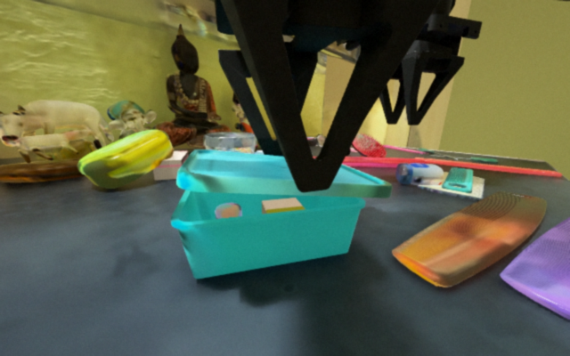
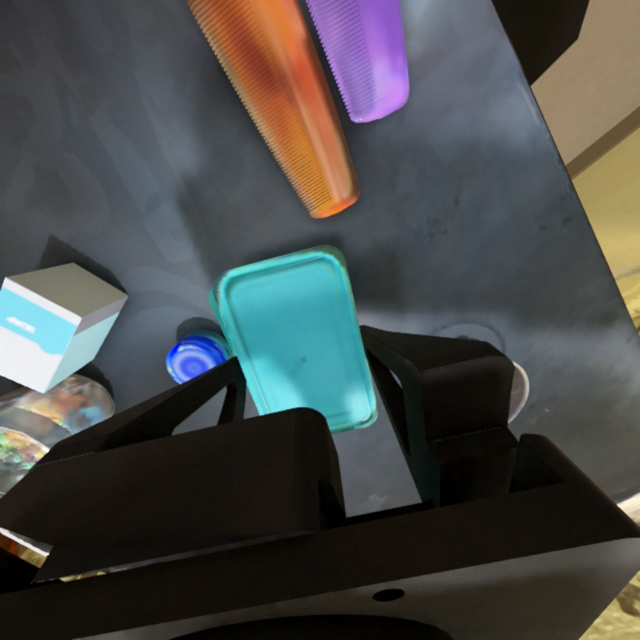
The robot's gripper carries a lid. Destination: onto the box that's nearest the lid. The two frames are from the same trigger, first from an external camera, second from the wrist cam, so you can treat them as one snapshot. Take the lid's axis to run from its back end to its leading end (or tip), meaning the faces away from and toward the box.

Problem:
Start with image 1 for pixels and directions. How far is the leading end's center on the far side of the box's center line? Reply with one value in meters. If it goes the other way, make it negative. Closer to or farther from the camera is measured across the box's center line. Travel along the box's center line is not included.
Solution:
-0.0089
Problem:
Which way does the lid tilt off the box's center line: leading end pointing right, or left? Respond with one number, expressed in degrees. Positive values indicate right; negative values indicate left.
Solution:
-7
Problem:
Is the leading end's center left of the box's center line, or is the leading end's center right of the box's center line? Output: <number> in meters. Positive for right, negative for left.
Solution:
0.0093
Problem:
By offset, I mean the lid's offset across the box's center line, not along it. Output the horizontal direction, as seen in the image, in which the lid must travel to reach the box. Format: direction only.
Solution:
left
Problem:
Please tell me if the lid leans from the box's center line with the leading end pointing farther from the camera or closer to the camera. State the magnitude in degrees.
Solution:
closer, 2°
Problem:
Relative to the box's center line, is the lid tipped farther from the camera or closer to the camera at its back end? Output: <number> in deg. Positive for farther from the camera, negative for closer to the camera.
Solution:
2
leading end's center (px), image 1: (284, 175)
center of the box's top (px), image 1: (269, 192)
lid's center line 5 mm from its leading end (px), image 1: (285, 167)
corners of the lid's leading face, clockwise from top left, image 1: (193, 157), (334, 168), (399, 198), (171, 191)
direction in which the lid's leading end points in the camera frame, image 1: [-0.14, 0.96, 0.24]
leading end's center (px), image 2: (302, 353)
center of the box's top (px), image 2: (289, 354)
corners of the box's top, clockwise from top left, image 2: (201, 286), (323, 257), (356, 406), (264, 425)
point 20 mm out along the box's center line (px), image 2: (287, 373)
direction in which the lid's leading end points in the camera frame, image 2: [-0.02, -0.29, 0.96]
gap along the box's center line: 0.0141 m
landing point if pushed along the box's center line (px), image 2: (303, 341)
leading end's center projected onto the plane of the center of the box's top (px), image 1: (284, 197)
